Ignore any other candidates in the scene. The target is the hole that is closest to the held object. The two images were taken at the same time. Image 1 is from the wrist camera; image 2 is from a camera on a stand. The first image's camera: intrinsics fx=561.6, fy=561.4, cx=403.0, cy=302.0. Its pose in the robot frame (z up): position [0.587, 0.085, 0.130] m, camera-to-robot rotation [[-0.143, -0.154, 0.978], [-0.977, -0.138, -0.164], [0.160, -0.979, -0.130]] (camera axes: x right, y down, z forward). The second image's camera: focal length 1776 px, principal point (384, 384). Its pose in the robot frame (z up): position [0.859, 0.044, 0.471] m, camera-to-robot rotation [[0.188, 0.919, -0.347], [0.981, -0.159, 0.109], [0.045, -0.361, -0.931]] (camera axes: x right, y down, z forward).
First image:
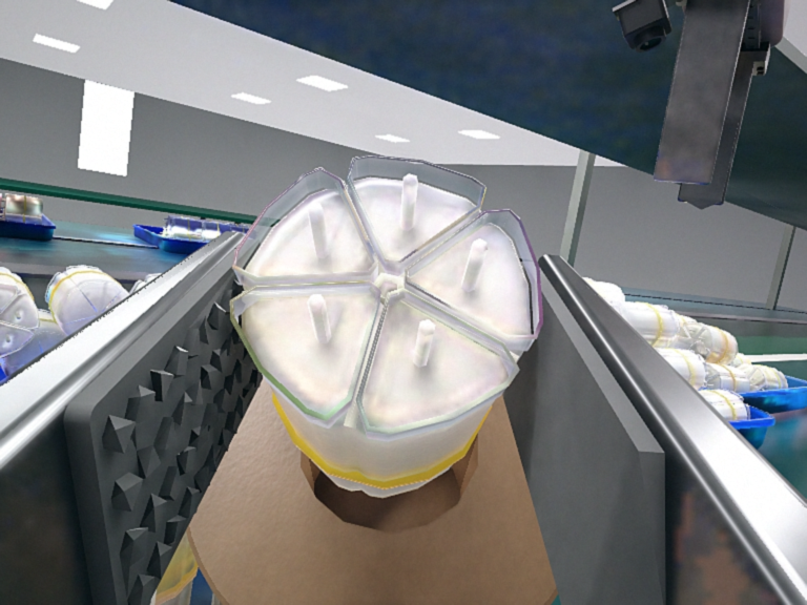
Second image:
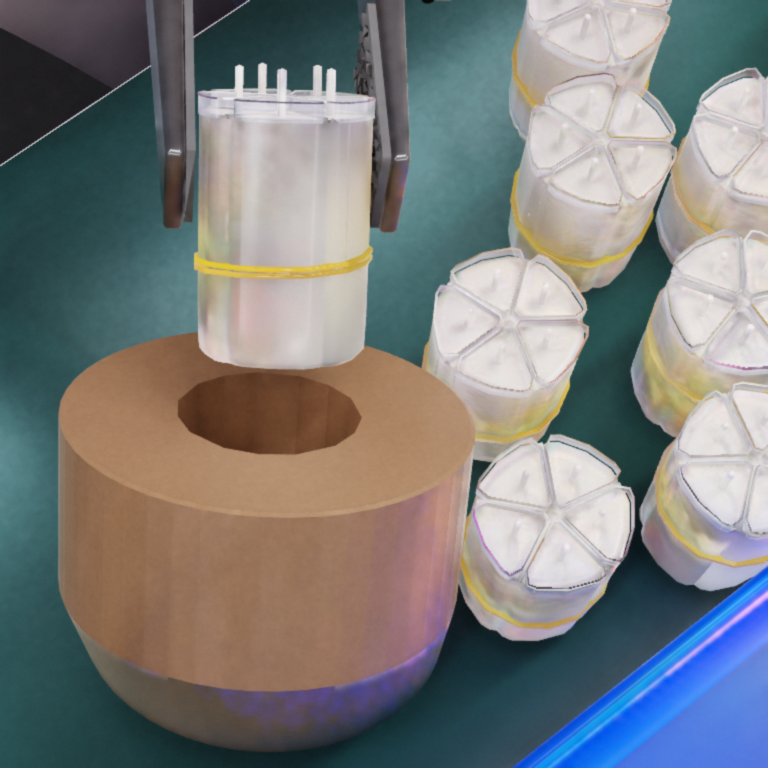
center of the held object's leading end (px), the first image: (383, 407)
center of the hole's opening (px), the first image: (389, 439)
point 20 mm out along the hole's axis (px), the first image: (391, 398)
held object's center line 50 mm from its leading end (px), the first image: (387, 307)
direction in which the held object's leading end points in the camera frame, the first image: [-0.04, 0.45, 0.89]
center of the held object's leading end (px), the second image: (280, 353)
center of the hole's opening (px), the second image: (269, 411)
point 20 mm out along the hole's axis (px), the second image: (273, 334)
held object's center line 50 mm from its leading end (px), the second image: (285, 135)
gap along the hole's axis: 15.4 mm
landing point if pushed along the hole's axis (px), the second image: (276, 412)
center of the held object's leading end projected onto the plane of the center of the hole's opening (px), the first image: (382, 438)

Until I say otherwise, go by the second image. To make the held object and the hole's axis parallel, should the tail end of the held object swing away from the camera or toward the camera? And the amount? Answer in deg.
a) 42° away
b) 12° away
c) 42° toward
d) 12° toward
d

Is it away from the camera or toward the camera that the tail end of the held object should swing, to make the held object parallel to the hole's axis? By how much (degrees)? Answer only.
toward, 12°

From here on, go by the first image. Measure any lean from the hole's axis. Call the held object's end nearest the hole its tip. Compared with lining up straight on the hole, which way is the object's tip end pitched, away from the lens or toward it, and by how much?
Away from the lens, 12°

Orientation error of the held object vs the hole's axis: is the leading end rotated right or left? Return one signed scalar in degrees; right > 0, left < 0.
-1
